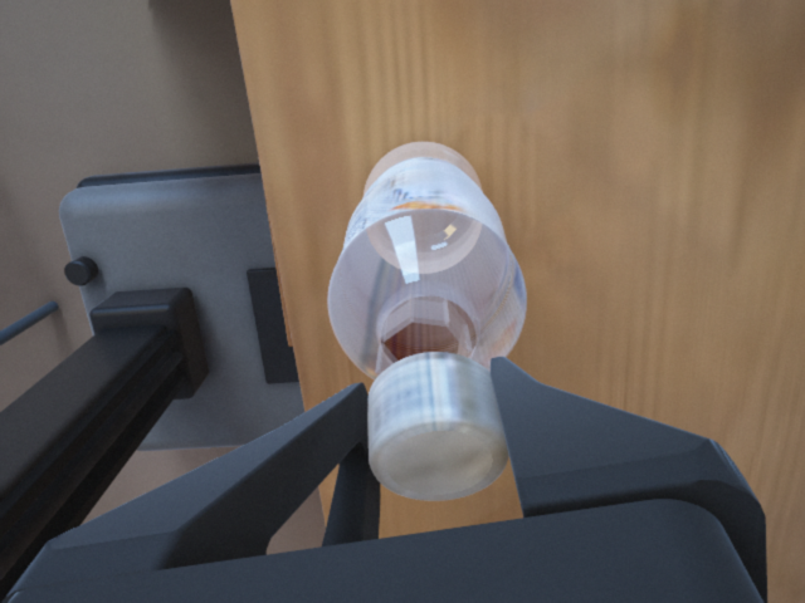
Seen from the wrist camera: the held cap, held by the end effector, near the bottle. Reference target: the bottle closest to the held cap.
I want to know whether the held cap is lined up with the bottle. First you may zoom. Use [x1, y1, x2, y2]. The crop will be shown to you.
[340, 270, 560, 490]
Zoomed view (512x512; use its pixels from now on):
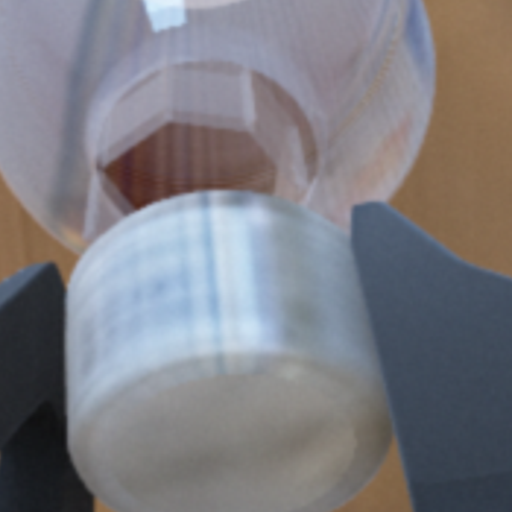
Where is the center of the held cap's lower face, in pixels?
(217, 286)
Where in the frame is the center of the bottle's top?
(194, 213)
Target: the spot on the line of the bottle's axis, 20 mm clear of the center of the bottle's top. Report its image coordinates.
(196, 312)
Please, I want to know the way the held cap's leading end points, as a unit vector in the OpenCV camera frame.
[-0.03, -0.63, 0.77]
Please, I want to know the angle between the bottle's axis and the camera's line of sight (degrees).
26.7°
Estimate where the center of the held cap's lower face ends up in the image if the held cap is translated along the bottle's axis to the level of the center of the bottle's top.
(214, 235)
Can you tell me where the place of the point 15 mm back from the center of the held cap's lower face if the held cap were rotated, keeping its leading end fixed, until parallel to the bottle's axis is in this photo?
(221, 372)
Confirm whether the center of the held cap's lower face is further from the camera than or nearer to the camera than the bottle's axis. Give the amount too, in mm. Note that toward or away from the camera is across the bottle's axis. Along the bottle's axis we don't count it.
further, 2.7 mm
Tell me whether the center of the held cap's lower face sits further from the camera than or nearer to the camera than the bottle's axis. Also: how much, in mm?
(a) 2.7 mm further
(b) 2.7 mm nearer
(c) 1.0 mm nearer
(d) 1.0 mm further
a
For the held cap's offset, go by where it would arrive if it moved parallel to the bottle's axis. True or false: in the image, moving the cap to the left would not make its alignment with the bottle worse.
True
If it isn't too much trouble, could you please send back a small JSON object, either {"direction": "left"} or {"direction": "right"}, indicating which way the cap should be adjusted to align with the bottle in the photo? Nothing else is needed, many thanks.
{"direction": "left"}
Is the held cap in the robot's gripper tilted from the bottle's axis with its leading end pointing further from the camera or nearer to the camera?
nearer
